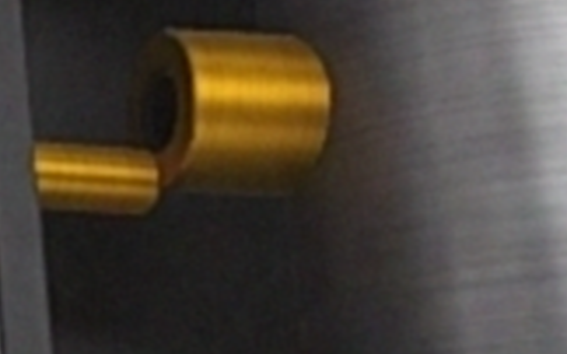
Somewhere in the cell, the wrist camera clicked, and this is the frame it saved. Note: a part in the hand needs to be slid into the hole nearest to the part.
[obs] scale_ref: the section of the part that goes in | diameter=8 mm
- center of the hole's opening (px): [159, 110]
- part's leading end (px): [147, 182]
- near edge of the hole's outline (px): [175, 110]
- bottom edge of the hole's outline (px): [157, 148]
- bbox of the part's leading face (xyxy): [131, 150, 163, 214]
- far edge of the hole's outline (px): [143, 110]
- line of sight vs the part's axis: 62.1 degrees
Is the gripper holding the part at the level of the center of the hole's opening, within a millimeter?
yes
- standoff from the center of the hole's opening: 0.5 mm
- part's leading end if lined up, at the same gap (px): [155, 110]
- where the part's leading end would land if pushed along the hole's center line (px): [151, 182]
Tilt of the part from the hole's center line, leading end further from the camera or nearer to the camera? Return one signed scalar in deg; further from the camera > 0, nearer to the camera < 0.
4.4
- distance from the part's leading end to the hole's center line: 9.1 mm
